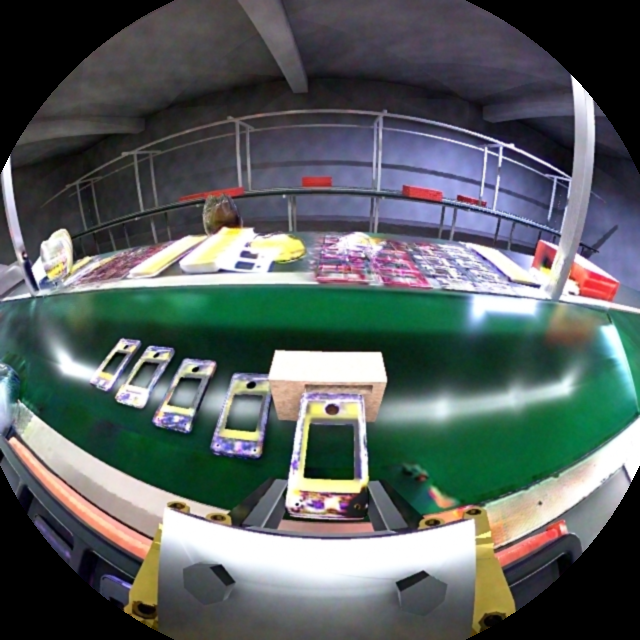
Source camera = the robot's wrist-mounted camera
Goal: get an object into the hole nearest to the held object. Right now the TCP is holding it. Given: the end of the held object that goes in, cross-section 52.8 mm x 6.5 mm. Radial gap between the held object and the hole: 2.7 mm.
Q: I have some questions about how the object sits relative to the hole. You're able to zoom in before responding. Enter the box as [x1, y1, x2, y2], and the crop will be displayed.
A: [260, 350, 450, 540]
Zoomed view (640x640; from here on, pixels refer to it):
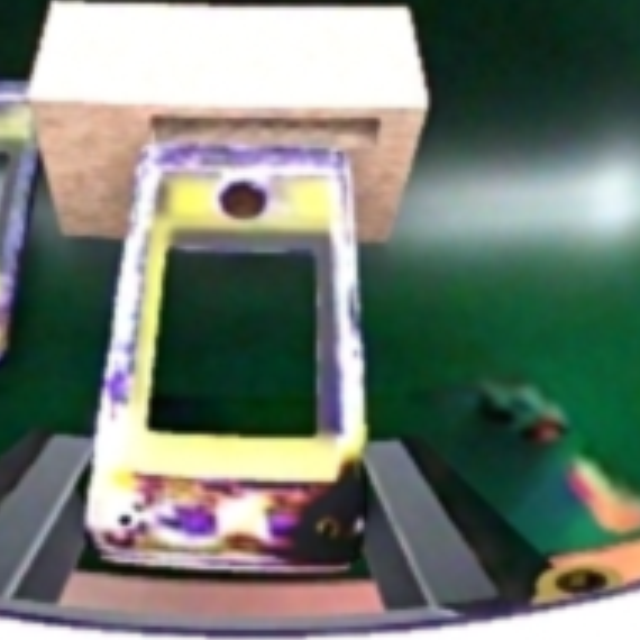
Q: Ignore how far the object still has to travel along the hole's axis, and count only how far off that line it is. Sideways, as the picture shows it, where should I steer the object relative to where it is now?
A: Further right
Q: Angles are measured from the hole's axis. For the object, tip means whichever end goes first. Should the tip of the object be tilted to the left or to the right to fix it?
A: The tip should be tilted to the left.
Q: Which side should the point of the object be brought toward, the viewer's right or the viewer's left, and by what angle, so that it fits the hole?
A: The viewer's left, 2°
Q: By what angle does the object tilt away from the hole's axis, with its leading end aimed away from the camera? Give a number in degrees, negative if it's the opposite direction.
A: 1
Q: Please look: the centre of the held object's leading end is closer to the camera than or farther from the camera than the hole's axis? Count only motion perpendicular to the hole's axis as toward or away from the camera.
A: Farther
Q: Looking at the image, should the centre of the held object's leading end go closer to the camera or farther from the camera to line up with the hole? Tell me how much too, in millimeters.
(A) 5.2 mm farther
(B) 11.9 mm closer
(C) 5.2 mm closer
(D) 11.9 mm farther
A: C
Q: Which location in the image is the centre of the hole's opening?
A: x=264, y=132
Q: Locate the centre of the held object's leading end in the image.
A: x=244, y=150
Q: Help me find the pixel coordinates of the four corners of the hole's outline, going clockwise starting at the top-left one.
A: x=148, y=115, x=381, y=118, x=375, y=146, x=150, y=144
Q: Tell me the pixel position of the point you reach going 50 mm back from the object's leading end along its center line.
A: x=236, y=325
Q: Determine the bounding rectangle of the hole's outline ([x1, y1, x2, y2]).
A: [148, 115, 381, 146]
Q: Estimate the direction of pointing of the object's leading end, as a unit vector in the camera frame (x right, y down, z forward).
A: [0.07, -0.56, 0.83]
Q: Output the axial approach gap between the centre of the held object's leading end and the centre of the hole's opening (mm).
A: 1.6 mm
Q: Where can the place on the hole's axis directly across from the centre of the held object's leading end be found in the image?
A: x=264, y=138
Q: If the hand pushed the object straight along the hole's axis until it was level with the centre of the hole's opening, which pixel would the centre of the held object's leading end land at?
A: x=244, y=145
